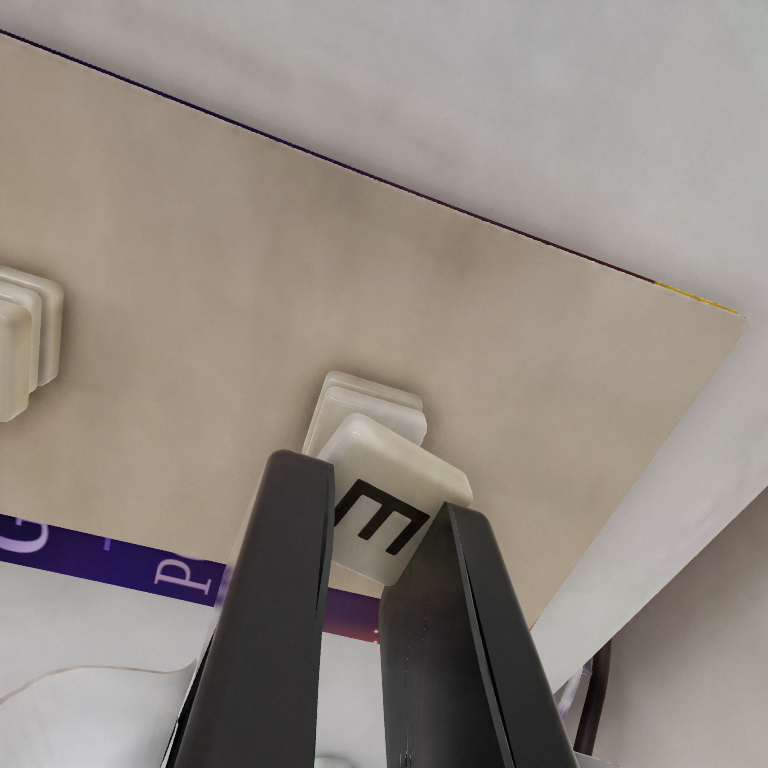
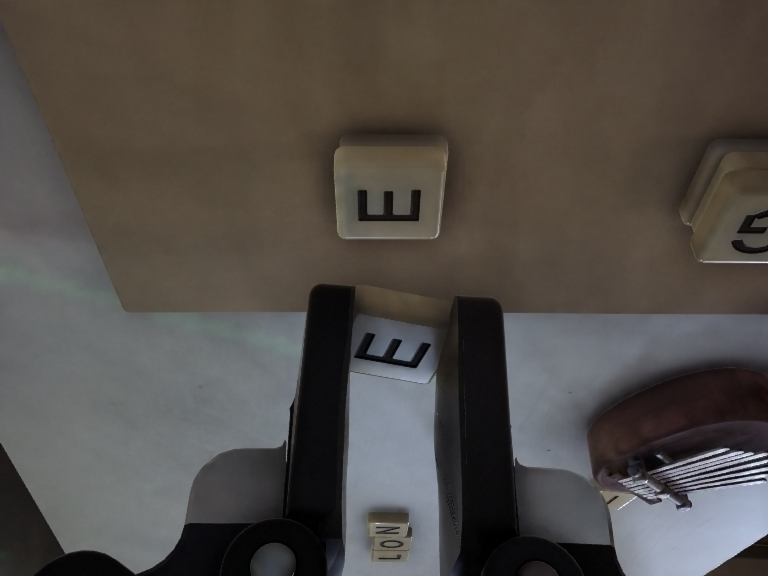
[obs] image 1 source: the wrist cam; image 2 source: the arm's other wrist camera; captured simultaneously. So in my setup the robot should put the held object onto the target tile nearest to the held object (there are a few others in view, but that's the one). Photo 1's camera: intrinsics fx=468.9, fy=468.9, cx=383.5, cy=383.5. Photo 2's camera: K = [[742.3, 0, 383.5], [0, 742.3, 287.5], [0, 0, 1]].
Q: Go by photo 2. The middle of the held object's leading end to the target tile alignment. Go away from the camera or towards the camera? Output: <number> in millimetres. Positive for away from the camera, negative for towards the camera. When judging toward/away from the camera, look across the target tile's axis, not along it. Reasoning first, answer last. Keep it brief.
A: Photo 2: leading end at [394, 325], target tile at [389, 205]
Photo 1: leading end at [372, 493], target tile at [362, 455]
Let g be the gap along the axis, d the offset away from photo 2's camera, and s the offset to the right in photo 2
s ≈ 0.6 mm
In photo 2 it looks 20.2 mm out along the axis: 0.72 g + 0.7 d = 20.2
In photo 1 it looks 5.1 mm out along the axis: 0.56 g - 0.8 d - 0.22 s = 5.1
Solving: g = 20.5 mm, d = 7.8 mm
Final answer: -7.8
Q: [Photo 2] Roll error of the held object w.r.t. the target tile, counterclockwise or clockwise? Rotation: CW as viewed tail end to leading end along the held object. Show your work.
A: Across its leading end, its midline runs from [339, 315] to [448, 335]
Matched to the target tile, that would run from [338, 324] to [451, 327]
So it's rolled about 16° clockwise
Final answer: clockwise
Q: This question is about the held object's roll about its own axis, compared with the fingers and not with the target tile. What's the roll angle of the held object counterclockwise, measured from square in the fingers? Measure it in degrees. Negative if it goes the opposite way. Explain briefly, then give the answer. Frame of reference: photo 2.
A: Across its leading end, its midline runs from [339, 315] to [448, 335]
Square in the fingers, that would run from [338, 322] to [451, 329]
So it's rolled about 12° clockwise
Final answer: -12
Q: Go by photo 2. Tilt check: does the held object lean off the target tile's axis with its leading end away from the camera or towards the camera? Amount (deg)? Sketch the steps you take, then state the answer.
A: If it were straight, the held object would be seen about 55° from end-on
It's seen about 55° from end-on
Its tail end leans 55 - 55 = 0°
Final answer: 0°
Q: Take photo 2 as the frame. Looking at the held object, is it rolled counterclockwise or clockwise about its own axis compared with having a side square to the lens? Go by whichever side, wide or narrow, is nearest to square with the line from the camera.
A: clockwise
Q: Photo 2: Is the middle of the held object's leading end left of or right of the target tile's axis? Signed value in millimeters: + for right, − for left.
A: +0.6
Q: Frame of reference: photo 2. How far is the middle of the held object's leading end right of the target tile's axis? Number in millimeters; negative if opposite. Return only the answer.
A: +0.6
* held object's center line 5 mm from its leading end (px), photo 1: [374, 518]
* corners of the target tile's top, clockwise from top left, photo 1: [326, 395], [431, 425], [394, 507], [297, 482]
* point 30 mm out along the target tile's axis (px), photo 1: [360, 589]
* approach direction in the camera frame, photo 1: [-0.03, -0.43, 0.90]
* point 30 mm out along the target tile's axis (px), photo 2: [391, 346]
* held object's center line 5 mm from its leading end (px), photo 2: [394, 350]
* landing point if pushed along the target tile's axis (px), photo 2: [393, 235]
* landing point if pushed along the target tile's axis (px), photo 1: [371, 418]
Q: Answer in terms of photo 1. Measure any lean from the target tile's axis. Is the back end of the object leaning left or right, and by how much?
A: Right, 2°
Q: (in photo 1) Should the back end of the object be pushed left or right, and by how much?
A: Left, 2°
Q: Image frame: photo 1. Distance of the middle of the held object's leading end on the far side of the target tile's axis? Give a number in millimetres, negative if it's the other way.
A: -7.7
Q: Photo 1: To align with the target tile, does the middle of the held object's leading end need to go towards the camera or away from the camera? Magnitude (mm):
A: 7.7 mm away
